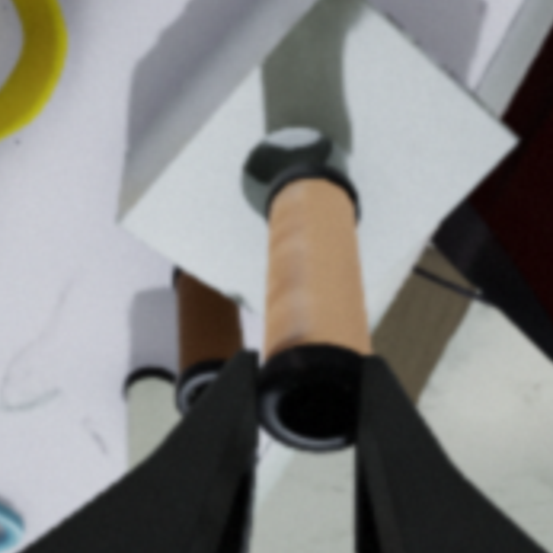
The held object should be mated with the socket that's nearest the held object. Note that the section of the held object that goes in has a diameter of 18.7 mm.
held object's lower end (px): [312, 202]
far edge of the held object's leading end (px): [324, 240]
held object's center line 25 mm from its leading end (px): [310, 276]
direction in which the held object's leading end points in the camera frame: [-0.03, -0.39, 0.92]
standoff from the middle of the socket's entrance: 11 mm
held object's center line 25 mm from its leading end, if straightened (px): [336, 272]
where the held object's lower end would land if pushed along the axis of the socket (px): [303, 176]

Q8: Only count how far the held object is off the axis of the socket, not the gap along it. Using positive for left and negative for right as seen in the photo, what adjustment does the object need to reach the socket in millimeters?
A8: +2 mm

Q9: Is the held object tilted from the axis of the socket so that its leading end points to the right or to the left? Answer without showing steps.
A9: right

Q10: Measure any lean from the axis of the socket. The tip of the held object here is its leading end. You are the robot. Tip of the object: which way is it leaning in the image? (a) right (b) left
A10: a
